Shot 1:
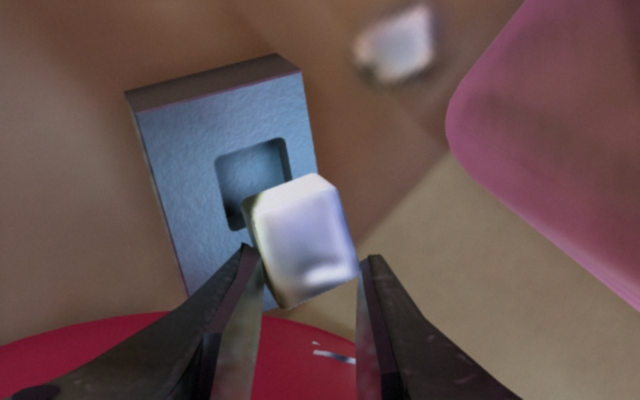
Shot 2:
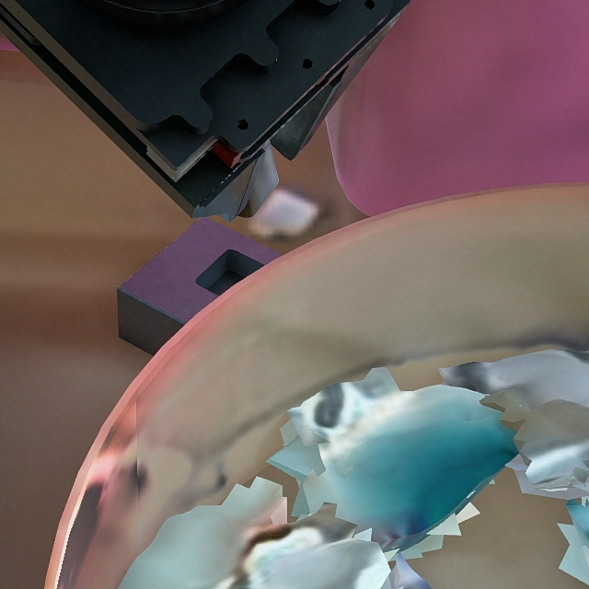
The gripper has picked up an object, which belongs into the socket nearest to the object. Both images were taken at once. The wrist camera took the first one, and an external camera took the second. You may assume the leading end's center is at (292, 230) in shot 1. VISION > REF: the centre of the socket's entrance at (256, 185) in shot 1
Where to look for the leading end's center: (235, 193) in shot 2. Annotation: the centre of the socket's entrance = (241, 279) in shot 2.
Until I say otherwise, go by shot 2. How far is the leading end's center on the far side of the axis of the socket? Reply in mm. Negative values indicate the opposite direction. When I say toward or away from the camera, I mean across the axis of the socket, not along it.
+0.6
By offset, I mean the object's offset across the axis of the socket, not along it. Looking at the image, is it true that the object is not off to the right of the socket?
Yes
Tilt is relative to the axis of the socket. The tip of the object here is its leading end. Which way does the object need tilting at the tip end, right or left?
Left
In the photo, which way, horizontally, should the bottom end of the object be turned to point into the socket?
Left
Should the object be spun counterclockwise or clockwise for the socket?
Clockwise
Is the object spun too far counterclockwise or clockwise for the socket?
Counterclockwise
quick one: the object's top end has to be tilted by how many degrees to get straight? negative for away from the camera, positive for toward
+4°
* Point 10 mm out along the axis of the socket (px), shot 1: (268, 199)
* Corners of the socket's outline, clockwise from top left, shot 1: (211, 156), (284, 135), (298, 210), (230, 232)
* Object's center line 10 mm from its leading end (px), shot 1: (303, 242)
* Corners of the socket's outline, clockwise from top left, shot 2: (191, 281), (229, 247), (290, 277), (253, 313)
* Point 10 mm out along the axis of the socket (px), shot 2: (242, 255)
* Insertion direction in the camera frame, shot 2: [-0.06, 0.73, 0.68]
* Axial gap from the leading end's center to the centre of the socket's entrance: 33.4 mm
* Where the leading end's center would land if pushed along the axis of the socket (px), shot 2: (231, 278)
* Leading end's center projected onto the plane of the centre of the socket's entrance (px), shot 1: (251, 177)
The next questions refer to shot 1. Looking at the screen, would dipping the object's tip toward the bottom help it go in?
No
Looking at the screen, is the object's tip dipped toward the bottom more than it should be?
Yes
